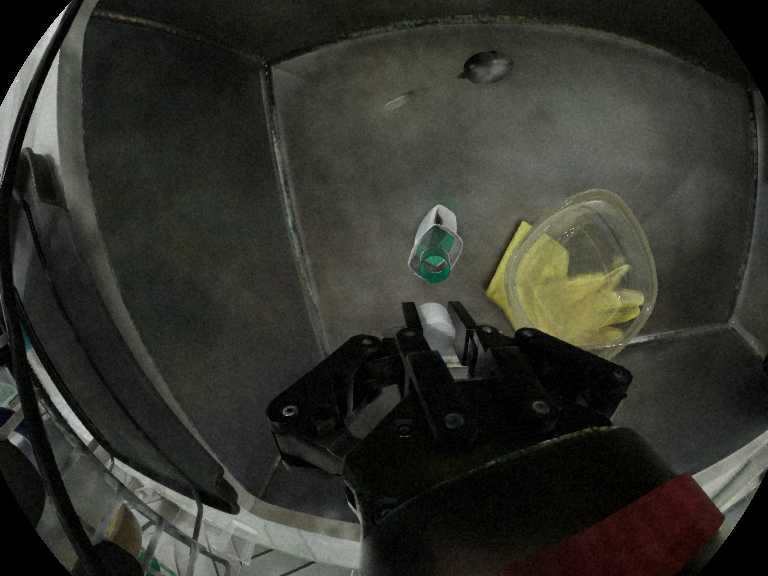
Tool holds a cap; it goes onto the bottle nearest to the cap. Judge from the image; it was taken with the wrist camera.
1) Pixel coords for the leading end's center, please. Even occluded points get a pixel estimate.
(429, 319)

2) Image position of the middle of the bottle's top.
(434, 269)

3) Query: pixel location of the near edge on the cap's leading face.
(430, 302)

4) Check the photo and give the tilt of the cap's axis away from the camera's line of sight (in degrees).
36 degrees

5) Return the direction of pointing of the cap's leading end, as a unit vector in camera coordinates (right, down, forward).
[-0.06, -0.47, 0.88]

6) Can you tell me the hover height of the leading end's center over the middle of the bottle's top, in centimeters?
3.15 cm

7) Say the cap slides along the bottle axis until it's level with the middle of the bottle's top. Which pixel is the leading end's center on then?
(430, 295)

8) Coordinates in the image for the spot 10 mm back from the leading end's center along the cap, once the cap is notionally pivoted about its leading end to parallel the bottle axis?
(428, 328)

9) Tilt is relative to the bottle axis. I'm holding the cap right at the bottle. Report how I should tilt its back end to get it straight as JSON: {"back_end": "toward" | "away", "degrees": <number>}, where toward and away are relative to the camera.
{"back_end": "toward", "degrees": 4}

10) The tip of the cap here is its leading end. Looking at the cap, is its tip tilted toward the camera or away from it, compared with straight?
toward

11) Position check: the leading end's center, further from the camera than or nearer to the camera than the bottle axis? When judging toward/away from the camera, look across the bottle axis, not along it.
Further
